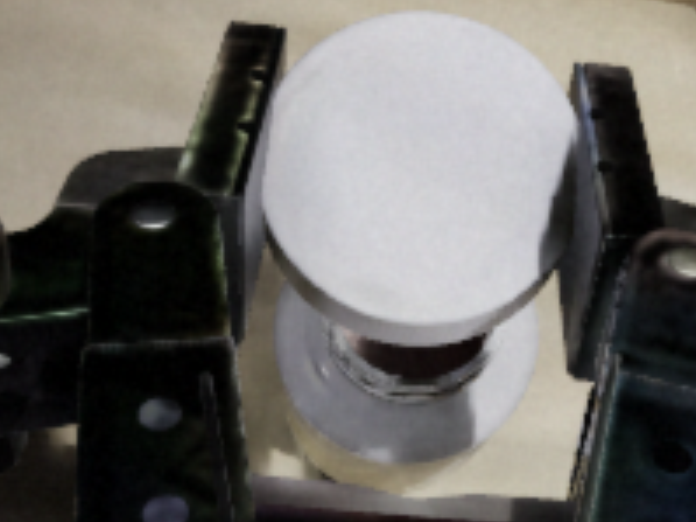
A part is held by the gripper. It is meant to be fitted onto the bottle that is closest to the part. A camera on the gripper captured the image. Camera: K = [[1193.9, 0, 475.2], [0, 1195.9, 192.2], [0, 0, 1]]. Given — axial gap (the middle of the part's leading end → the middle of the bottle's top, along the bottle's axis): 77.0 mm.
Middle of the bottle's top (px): (417, 296)
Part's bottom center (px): (418, 190)
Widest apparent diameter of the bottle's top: 185 px
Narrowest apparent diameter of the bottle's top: 175 px
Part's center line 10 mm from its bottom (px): (423, 163)
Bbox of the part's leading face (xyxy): [258, 46, 573, 346]
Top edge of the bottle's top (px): (419, 209)
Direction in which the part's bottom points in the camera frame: [-0.11, 0.31, 0.94]
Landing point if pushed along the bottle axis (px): (389, 330)
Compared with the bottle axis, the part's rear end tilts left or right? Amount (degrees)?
0 deg
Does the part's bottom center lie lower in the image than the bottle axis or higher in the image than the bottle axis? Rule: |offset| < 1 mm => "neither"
Lower
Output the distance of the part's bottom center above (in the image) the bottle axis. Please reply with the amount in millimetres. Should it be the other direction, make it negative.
-6.7
